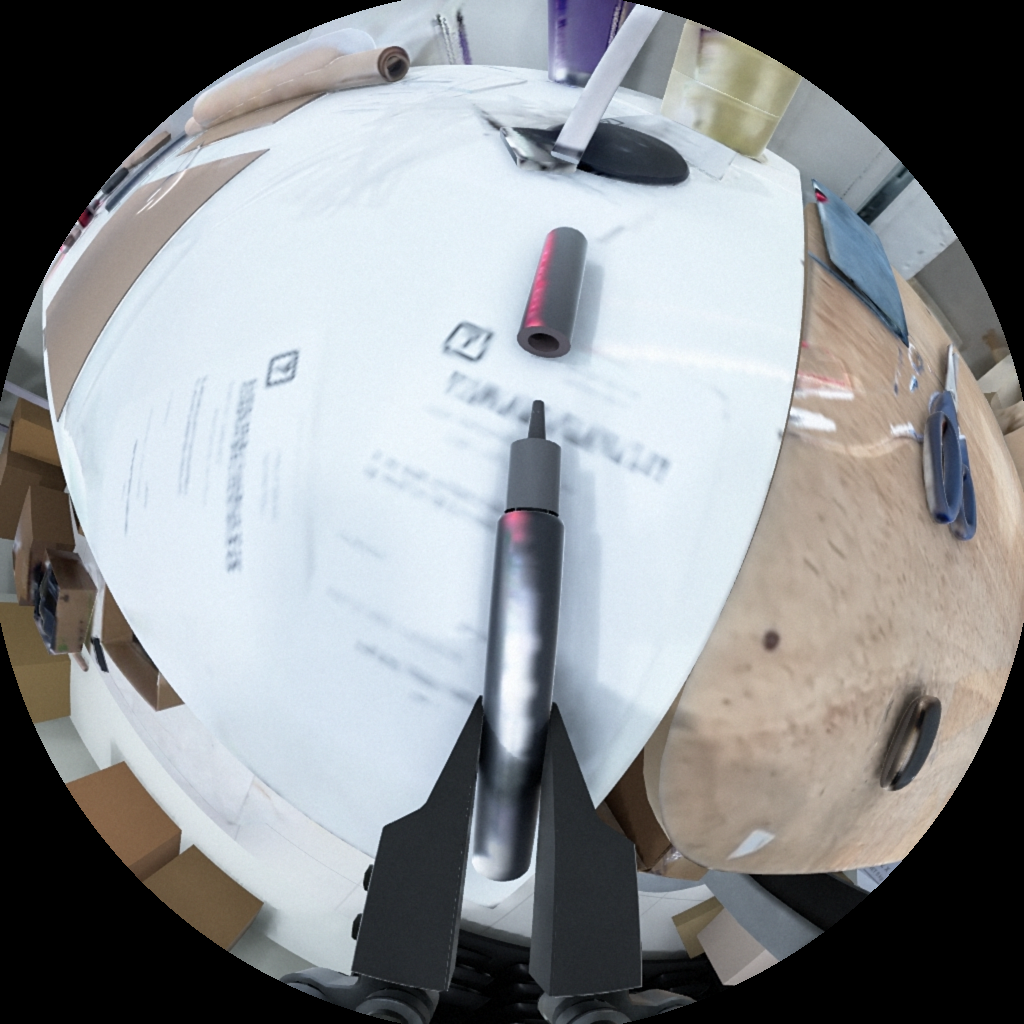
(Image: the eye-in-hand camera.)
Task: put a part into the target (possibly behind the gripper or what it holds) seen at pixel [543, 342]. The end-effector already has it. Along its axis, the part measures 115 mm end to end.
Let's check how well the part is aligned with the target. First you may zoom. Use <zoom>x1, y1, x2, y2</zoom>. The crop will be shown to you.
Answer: <zoom>430, 230, 710, 510</zoom>
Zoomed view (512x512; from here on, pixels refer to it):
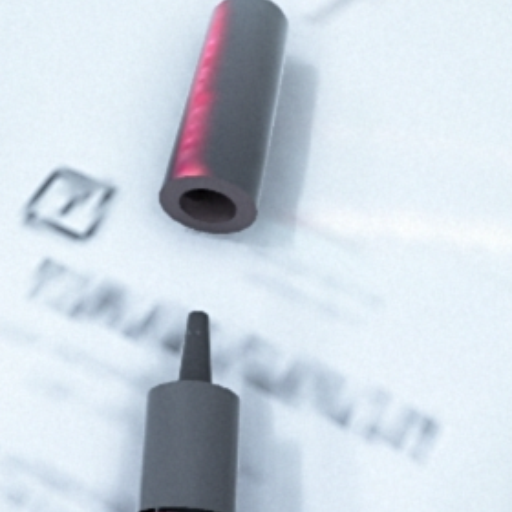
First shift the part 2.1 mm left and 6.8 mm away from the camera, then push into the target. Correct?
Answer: Not yet. Tilt the part's rear end 8 degrees left and 6 degrees away from the camera, pivoting on its leading end. Then make that move, and push it straight in.
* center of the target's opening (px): (207, 206)
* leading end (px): (198, 314)
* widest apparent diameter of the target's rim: 59 px
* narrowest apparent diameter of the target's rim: 33 px
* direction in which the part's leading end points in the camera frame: [0.08, -0.97, 0.23]
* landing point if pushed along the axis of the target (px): (227, 183)
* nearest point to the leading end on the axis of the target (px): (178, 331)
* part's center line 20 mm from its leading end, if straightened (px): (166, 460)
